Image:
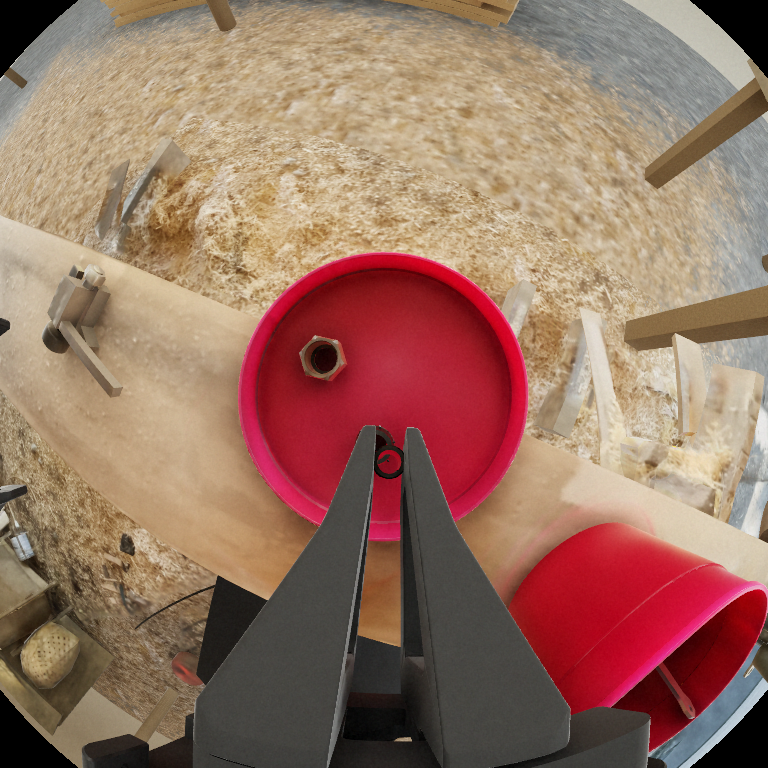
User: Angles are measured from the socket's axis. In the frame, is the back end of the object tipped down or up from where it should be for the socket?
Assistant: up
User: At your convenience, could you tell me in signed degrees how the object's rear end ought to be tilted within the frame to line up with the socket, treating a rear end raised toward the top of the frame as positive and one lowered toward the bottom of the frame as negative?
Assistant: -17°
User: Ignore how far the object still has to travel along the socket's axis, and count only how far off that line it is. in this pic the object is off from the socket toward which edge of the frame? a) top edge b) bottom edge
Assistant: b
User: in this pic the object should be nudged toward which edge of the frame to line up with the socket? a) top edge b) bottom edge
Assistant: a
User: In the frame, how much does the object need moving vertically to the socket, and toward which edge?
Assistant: 1 mm, toward the top edge
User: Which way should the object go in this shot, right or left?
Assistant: It should go left.
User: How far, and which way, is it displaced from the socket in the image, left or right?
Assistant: 5 mm right
